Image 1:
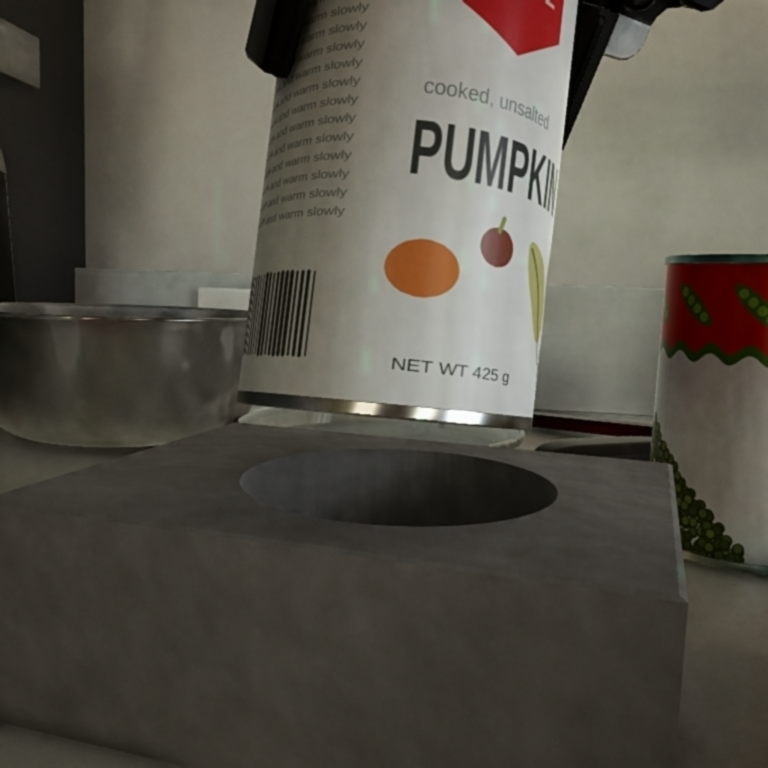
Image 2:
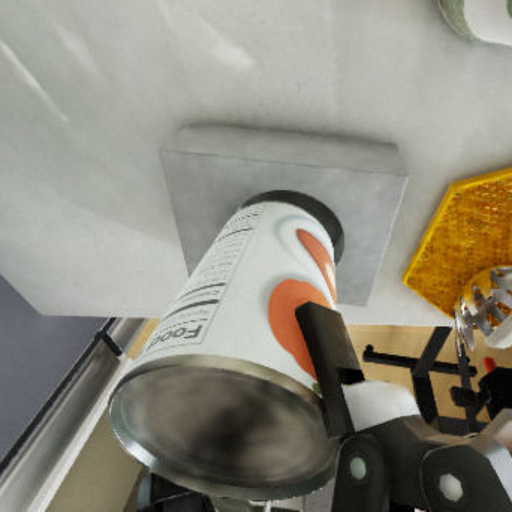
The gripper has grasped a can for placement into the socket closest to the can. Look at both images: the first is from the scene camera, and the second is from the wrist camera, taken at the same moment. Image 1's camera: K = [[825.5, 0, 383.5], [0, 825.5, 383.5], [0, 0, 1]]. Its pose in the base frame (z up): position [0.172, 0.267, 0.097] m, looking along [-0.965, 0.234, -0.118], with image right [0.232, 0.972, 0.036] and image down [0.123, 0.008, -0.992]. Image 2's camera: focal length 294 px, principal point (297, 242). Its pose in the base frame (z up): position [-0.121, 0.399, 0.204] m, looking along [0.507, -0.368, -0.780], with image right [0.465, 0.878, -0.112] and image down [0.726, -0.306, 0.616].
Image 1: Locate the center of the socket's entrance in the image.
(398, 480)
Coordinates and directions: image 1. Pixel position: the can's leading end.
(383, 418)
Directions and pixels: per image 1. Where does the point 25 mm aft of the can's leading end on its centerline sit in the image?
(394, 319)
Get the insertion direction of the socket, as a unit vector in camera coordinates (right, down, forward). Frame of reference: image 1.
[-0.04, 0.99, 0.12]
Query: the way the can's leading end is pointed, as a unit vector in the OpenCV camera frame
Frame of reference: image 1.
[-0.11, 0.99, -0.03]
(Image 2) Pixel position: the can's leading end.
(276, 255)
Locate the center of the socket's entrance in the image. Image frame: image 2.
(286, 242)
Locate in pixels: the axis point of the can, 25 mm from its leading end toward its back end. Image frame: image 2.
(269, 277)
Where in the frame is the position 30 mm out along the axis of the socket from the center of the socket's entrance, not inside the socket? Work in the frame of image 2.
(279, 273)
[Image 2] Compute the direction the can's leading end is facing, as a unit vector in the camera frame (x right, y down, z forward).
[0.08, -0.48, 0.87]
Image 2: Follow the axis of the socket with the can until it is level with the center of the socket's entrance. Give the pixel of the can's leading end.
(279, 240)
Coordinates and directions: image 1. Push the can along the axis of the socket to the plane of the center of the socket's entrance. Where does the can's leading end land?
(381, 477)
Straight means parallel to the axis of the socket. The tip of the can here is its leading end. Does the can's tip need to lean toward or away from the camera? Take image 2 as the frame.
It needs to lean toward the camera.
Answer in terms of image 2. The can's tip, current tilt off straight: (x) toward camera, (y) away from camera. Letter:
y
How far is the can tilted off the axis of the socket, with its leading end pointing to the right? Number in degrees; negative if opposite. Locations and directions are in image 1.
-4
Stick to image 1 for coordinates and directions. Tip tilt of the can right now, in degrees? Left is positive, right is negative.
+4°
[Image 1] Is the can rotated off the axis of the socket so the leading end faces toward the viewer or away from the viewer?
Toward
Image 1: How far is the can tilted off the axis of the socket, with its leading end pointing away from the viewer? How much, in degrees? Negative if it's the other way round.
-9
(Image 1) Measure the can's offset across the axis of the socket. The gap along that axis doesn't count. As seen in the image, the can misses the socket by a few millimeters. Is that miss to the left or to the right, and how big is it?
To the left, 4.3 mm
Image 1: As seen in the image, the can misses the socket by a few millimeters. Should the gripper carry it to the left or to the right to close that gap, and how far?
To the right, 4.3 mm
